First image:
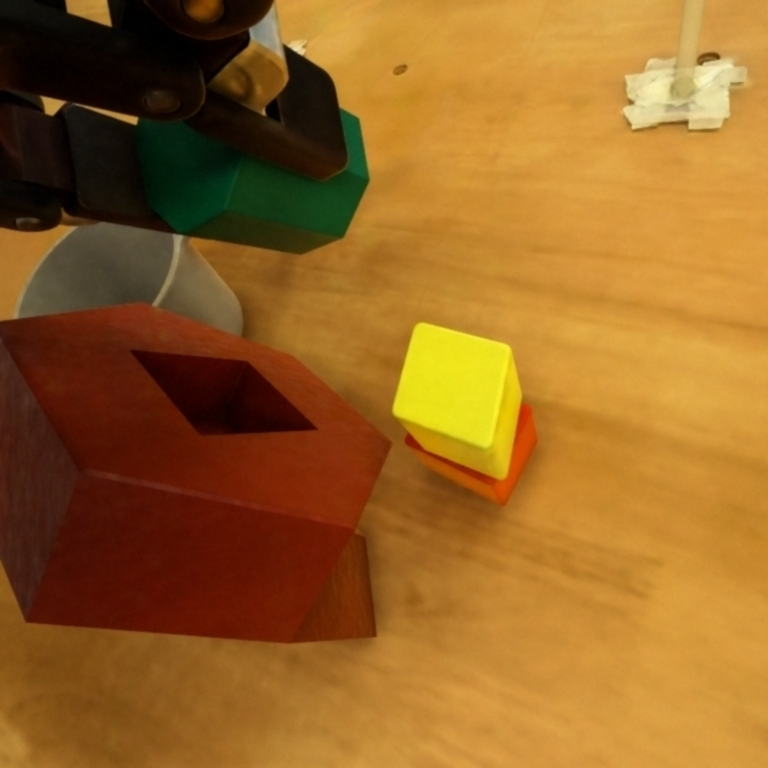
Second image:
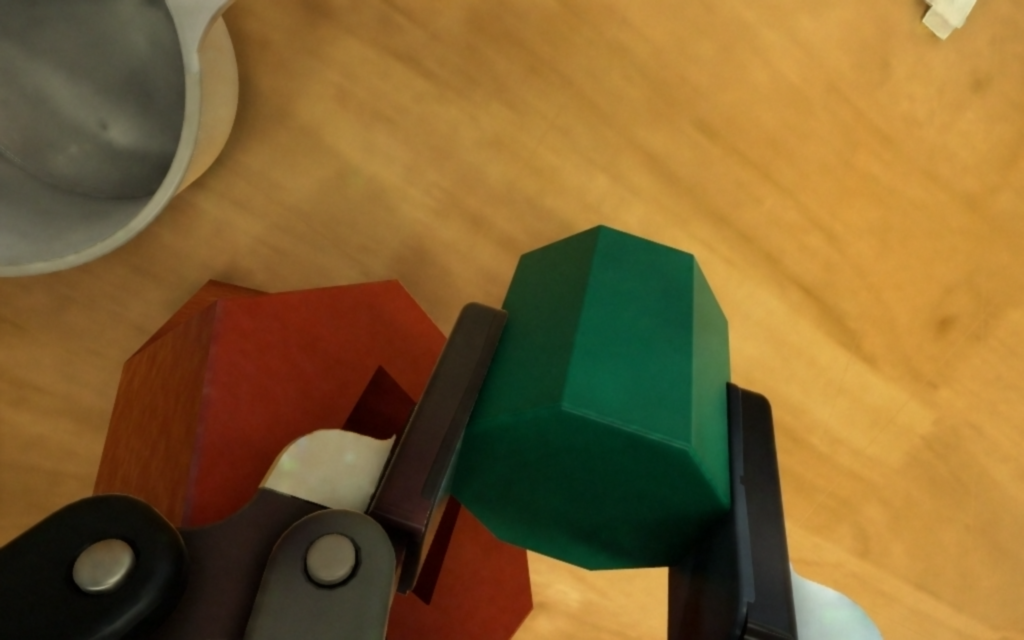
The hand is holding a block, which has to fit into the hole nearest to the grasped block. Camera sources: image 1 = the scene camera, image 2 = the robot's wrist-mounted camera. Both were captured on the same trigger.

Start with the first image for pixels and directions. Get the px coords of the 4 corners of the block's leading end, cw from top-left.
(140, 199), (265, 226), (305, 258), (182, 238)
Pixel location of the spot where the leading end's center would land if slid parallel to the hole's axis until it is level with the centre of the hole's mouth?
(176, 365)
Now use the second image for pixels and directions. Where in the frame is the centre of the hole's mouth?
(402, 478)
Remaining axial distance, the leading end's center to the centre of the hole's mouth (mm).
39.4 mm
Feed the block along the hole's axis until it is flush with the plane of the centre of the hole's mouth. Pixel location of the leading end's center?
(348, 473)
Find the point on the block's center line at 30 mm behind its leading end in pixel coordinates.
(664, 382)
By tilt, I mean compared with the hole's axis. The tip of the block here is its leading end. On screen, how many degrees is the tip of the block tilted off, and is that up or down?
7°, up
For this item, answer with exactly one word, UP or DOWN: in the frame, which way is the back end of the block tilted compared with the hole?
DOWN
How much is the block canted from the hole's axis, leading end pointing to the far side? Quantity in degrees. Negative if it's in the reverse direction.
2
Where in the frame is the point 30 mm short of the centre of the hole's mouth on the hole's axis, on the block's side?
(508, 441)
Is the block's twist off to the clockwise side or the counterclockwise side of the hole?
counterclockwise
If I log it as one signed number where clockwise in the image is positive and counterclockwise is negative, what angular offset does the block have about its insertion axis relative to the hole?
-5°
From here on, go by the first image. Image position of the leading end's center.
(230, 231)
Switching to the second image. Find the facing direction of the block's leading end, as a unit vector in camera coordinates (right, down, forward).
[-0.82, 0.26, 0.51]
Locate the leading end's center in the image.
(500, 417)
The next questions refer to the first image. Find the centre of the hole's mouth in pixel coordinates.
(228, 391)
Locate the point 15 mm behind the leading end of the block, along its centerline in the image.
(251, 174)
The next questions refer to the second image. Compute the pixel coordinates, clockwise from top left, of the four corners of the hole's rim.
(379, 363), (474, 465), (428, 606), (301, 495)
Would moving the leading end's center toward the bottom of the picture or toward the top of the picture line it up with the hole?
Down
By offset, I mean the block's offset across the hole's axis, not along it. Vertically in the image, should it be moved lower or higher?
Lower
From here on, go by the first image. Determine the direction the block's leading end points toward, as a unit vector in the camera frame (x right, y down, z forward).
[-0.45, 0.80, 0.40]
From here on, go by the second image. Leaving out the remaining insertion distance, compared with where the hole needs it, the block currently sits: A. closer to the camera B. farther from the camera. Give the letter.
A
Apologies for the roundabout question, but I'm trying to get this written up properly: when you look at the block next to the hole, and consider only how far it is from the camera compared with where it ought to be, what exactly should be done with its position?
Move it farther from the camera
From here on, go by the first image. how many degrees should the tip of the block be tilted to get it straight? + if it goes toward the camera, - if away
+7°
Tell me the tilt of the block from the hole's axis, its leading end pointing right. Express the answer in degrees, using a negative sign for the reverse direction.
1
